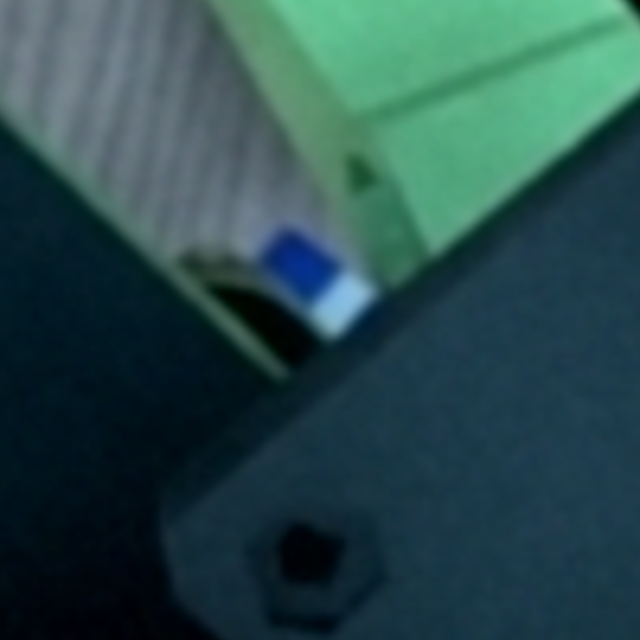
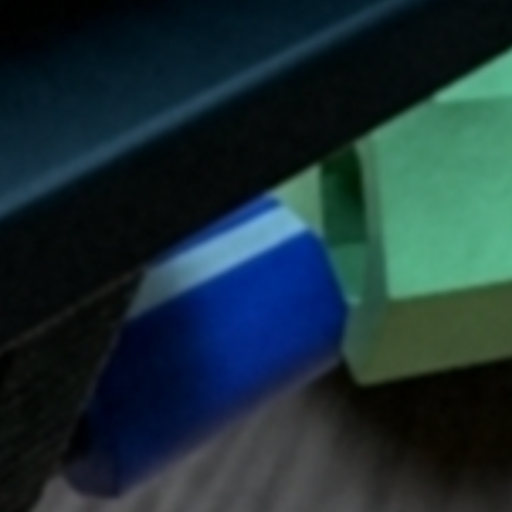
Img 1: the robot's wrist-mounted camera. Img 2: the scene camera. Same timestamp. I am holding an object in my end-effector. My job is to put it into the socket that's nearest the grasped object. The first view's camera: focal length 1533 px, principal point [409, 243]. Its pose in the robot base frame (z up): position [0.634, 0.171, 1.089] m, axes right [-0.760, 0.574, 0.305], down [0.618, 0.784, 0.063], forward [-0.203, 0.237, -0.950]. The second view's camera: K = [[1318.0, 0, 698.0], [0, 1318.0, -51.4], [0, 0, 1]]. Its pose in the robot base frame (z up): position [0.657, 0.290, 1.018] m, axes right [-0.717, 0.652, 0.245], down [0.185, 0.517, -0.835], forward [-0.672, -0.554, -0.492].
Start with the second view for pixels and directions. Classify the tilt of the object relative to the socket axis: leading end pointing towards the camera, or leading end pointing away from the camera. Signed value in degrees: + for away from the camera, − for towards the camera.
18.7

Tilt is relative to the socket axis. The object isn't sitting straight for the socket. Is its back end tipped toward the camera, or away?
Toward

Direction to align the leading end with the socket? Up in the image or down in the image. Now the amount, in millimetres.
up, 6.1 mm
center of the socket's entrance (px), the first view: [382, 228]
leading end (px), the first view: [340, 275]
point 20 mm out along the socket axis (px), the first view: [217, 296]
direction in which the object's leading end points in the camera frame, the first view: [0.65, -0.74, 0.17]
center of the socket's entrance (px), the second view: [342, 208]
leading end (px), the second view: [289, 280]
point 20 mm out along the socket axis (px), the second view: [119, 237]
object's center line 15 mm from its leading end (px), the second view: [144, 359]
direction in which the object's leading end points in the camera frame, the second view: [0.60, -0.26, 0.76]
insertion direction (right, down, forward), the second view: [0.87, -0.03, 0.49]
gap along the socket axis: 5.4 mm
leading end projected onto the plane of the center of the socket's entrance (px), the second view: [346, 272]
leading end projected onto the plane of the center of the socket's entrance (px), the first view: [382, 258]
